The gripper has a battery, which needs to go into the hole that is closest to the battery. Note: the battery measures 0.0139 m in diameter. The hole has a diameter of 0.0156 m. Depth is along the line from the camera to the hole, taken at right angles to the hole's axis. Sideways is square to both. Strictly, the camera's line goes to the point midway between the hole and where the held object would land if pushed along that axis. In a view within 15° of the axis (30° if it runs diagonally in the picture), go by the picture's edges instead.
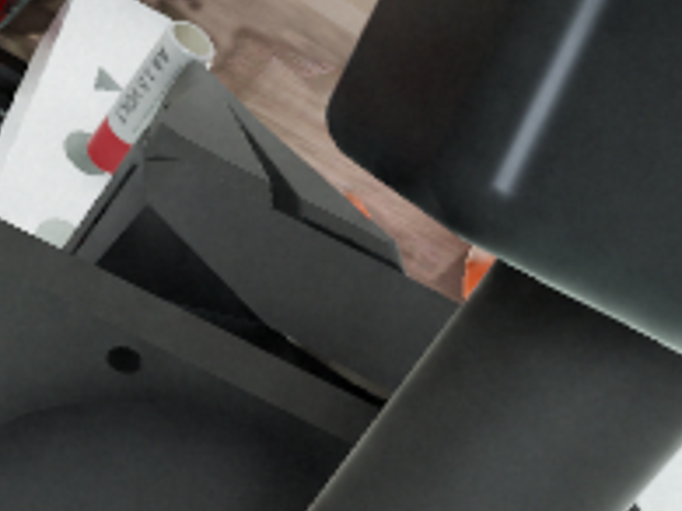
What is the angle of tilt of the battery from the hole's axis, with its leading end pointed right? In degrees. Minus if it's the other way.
1
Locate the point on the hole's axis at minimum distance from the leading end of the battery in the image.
(92, 145)
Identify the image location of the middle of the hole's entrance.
(87, 152)
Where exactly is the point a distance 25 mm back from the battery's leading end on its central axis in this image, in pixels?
(146, 101)
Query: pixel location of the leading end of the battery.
(105, 157)
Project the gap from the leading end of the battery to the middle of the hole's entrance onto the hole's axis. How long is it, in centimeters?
0.3 cm
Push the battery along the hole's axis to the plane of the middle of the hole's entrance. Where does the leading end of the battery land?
(99, 164)
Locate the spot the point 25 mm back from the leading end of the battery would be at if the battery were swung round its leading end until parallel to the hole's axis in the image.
(147, 102)
